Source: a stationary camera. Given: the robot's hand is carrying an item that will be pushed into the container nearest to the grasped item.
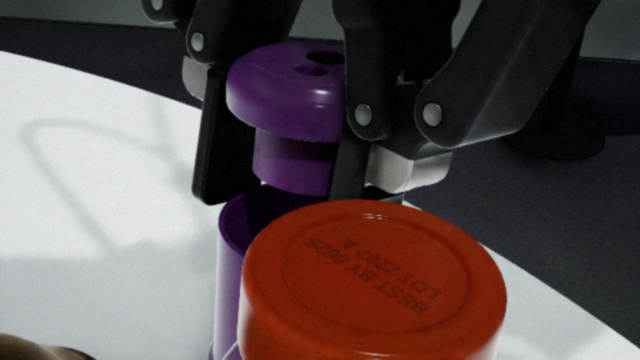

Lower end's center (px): (307, 171)
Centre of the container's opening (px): (297, 223)
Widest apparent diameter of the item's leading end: 110 px
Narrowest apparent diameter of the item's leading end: 44 px
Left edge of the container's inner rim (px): (224, 216)
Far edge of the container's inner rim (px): (300, 184)
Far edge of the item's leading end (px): (309, 150)
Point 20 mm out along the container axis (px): (302, 160)
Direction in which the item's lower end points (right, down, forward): [-0.11, 0.91, 0.41]
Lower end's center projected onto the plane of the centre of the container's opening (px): (302, 221)
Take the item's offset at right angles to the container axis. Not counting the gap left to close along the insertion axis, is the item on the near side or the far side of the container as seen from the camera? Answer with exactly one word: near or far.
far
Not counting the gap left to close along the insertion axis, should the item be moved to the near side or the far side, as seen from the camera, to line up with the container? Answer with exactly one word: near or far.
near
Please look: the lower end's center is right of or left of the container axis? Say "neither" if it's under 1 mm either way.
Right
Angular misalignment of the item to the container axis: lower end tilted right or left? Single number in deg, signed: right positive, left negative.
-1.4
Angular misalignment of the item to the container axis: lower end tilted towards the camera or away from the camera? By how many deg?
Towards, 8.3 degrees
